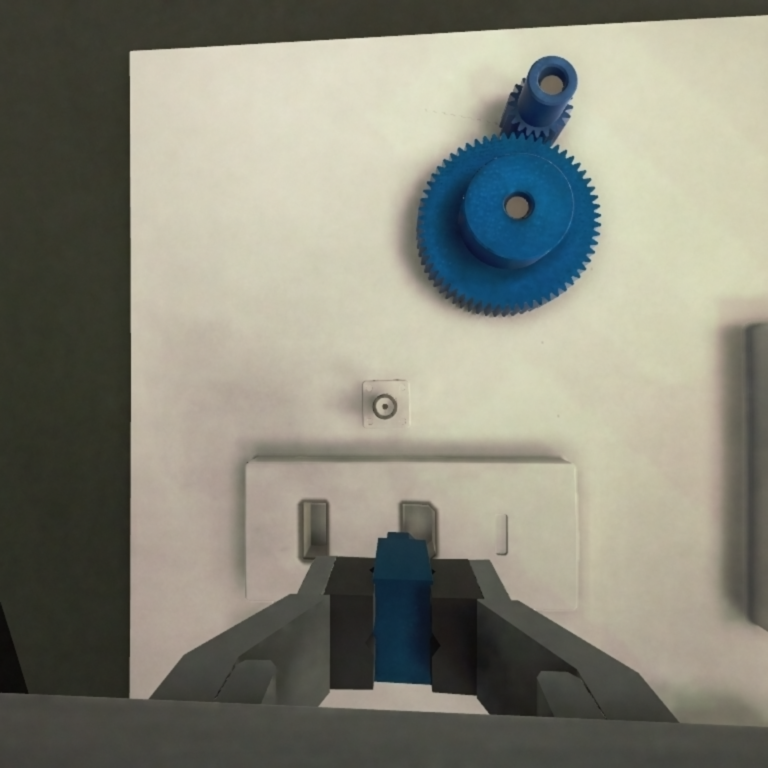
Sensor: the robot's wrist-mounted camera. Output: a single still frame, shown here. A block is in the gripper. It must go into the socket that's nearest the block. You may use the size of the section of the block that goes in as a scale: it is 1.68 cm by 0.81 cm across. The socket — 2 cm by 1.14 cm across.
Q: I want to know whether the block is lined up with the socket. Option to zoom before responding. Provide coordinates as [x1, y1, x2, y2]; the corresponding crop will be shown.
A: [280, 450, 490, 660]
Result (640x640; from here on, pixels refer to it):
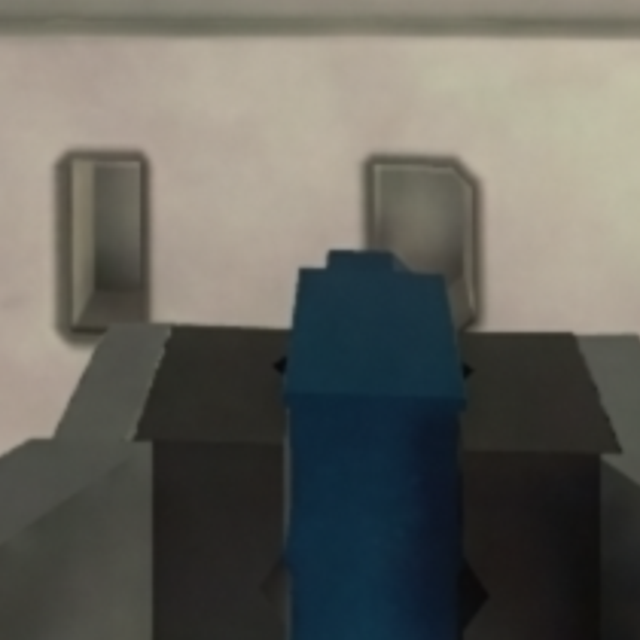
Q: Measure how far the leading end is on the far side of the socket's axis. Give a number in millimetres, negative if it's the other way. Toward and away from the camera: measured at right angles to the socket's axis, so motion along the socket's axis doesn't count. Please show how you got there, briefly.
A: Leading end at (370, 341), socket at (424, 253)
Gap along the axis ≈ 26.5 mm
Pushed straight in, it lands at (370, 223)
Its miss has a component of 31.8 px nearer to the camera
Scale that way ≈ 8.74 px/mm
Offset = 31.8 / 8.74 = 3.6 mm
Answer: -3.6
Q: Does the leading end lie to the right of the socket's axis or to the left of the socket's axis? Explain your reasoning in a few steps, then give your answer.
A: Leading end at (370, 341), socket at (424, 253)
Gap along the axis ≈ 26.5 mm
Pushed straight in, it lands at (370, 223)
Its miss has a component of 52.2 px to the left
Scale that way ≈ 8.71 px/mm
Offset = 52.2 / 8.71 = 6.0 mm
Answer: Left
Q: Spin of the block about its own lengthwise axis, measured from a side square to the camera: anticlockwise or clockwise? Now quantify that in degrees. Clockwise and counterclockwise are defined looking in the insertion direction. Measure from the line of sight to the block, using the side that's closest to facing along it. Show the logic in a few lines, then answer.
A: Across its leading end, its midline runs from (326, 340) to (414, 343)
Square to the camera, that would run from (326, 342) to (414, 341)
So it's rolled about 1° clockwise
Answer: 1° clockwise
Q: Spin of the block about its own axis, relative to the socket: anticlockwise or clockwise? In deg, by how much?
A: 1° clockwise
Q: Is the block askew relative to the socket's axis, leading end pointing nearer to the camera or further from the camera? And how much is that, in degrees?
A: 1° nearer
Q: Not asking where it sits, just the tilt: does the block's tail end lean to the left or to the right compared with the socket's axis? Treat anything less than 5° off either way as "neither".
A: neither
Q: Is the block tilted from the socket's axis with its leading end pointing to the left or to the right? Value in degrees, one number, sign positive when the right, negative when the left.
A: 0
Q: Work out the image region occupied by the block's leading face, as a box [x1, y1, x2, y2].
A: [326, 249, 415, 434]
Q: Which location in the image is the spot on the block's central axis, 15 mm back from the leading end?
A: (373, 449)
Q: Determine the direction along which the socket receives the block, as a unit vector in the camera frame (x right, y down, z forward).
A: [0.05, 0.01, 1.00]
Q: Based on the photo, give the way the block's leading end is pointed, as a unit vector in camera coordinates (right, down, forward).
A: [0.04, -0.02, 1.00]
